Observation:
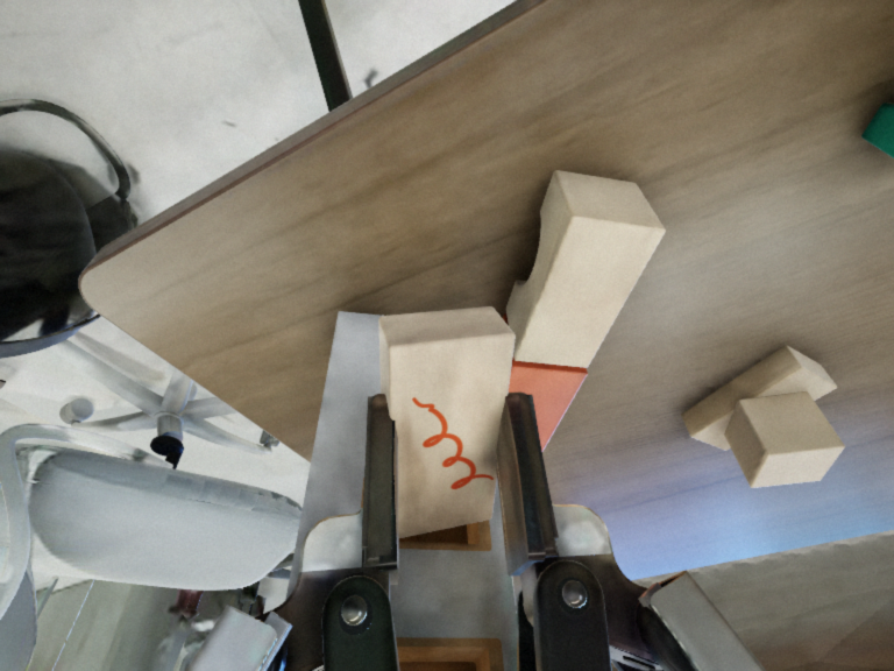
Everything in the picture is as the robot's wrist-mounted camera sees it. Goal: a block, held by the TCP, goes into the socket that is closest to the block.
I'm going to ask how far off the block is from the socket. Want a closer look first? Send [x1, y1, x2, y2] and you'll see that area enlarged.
[290, 260, 650, 620]
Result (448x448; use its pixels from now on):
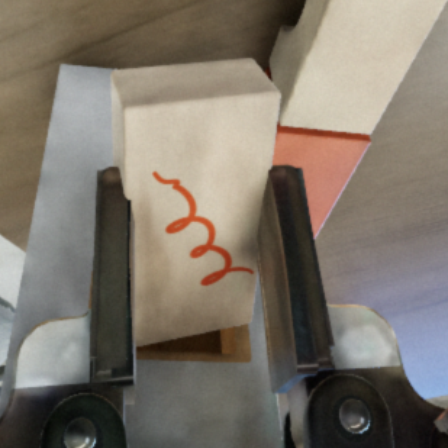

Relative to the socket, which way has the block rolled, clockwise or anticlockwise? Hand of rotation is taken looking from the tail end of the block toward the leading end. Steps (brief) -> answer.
Across its leading end, its midline runs from (122,322) to (241,298)
Matched to the socket, that would run from (121,311) to (244,308)
So it's rolled about 12° anticlockwise
Final answer: anticlockwise

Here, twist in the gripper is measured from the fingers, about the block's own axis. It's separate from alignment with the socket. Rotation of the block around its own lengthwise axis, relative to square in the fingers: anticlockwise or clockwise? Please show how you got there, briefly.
Across its leading end, its midline runs from (122,322) to (241,298)
Square in the fingers, that would run from (121,312) to (244,307)
So it's rolled about 11° anticlockwise
Final answer: anticlockwise

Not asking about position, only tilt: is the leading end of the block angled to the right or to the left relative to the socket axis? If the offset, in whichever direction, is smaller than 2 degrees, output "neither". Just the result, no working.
right

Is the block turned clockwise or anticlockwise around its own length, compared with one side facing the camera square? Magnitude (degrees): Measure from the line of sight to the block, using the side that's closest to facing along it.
17 degrees anticlockwise

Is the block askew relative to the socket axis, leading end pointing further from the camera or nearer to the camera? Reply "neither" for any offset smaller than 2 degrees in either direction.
nearer

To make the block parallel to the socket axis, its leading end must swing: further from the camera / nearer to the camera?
further

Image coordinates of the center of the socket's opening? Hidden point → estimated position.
(169,314)

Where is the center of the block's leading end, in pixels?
(183,310)

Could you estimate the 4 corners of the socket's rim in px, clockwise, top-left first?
(105,276), (230,282), (236,353), (100,349)

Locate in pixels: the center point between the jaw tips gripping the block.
(195,186)

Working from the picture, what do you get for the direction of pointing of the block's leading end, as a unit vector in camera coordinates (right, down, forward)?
[-0.04, 0.87, 0.49]

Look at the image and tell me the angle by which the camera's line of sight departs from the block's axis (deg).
41

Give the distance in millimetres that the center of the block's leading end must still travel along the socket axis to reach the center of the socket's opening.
3.7 mm

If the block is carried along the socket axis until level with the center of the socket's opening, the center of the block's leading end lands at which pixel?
(181,317)

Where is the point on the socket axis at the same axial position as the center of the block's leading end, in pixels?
(171,306)
